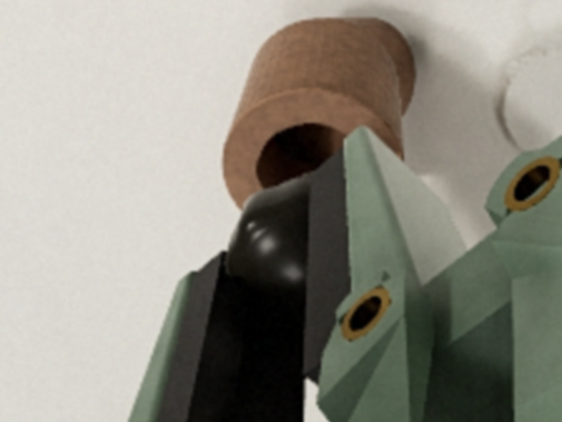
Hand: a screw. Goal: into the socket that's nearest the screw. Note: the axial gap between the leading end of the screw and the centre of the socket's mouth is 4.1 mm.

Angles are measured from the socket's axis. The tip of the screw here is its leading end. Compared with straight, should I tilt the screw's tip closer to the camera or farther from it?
Closer to the camera.
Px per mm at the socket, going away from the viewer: 4.0

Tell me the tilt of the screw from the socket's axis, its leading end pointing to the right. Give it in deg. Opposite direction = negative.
-1
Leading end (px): [312, 184]
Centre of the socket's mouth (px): [312, 172]
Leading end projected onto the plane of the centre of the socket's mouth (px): [313, 173]
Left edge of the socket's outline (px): [256, 165]
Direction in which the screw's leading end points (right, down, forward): [0.07, -0.34, 0.94]
